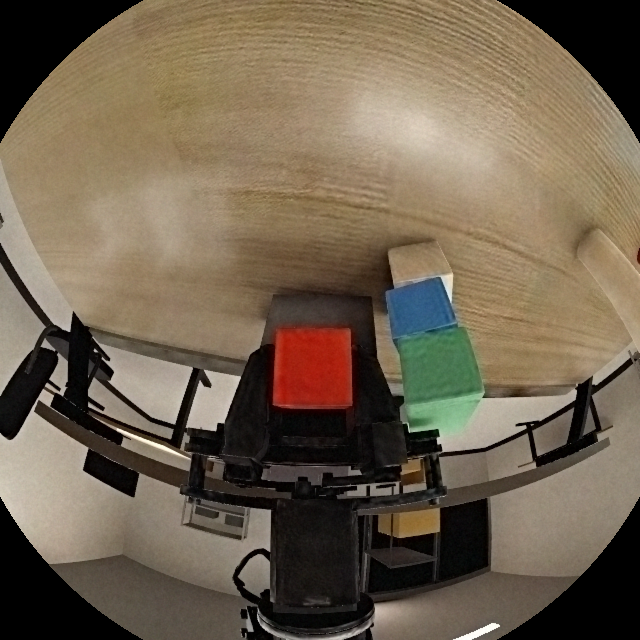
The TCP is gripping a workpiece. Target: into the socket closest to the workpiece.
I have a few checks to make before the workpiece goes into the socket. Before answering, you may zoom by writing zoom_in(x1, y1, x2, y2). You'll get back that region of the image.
zoom_in(220, 300, 400, 480)
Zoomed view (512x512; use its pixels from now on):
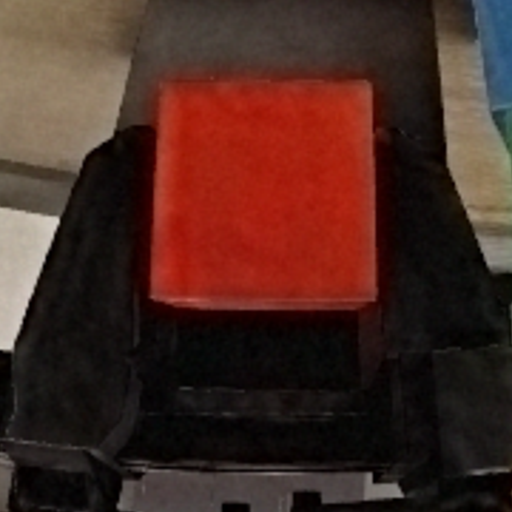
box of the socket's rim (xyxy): [115, 157, 327, 340]
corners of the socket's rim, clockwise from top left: (146, 157), (327, 165), (320, 340), (115, 325)
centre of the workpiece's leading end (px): (267, 222)
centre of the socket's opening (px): (225, 243)
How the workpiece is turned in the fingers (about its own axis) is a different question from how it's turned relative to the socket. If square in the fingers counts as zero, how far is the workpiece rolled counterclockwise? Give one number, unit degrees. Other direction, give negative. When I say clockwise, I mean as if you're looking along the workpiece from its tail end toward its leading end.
0
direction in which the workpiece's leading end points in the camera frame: [0.02, 0.38, 0.93]
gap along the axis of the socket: 7.1 mm
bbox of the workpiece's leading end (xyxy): [175, 136, 357, 310]
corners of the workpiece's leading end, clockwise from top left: (182, 136), (354, 136), (357, 310), (175, 307)
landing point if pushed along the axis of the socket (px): (269, 240)
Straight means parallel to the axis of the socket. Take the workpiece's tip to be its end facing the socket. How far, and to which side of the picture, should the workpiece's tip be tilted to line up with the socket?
3° to the left
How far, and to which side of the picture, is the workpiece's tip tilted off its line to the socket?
3° to the right
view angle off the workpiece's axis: 9 deg
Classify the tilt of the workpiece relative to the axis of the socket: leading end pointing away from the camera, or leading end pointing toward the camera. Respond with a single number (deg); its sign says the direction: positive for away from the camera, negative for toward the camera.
18
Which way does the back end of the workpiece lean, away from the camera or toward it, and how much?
Toward the camera, 18 degrees.
